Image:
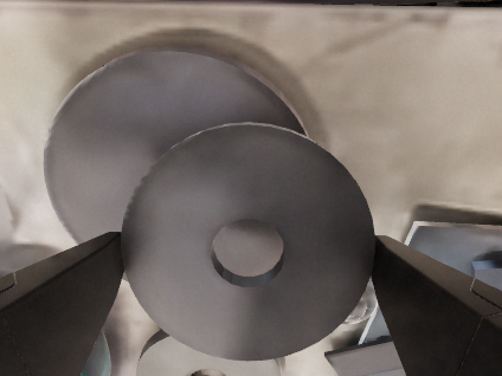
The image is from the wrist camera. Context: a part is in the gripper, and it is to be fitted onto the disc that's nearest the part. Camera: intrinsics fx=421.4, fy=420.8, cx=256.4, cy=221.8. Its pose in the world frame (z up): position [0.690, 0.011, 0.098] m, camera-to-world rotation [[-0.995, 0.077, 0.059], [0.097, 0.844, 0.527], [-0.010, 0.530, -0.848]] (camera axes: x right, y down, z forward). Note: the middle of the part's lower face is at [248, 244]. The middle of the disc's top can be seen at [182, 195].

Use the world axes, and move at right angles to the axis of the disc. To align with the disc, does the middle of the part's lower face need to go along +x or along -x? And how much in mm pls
+x, 25 mm

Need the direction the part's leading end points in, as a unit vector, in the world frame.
[0.03, 0.24, -0.97]

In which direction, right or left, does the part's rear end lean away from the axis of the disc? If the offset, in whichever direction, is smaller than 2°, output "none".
left

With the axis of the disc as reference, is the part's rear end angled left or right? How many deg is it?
left, 3°

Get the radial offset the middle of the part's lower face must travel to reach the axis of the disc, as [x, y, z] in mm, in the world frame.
[24.7, -3.7, 0.0]

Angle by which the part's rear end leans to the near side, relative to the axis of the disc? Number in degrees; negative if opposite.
13

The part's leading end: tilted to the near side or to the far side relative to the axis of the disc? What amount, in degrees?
far side, 13°
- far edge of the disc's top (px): [168, 295]
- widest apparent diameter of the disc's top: 279 px
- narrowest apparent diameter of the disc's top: 239 px
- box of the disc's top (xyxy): [44, 51, 319, 297]
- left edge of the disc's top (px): [42, 168]
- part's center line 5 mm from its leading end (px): [248, 250]
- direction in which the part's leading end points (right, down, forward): [0.00, -0.31, 0.95]
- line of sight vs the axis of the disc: 30°
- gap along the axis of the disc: 30 mm
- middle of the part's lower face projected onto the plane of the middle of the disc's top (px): [250, 198]
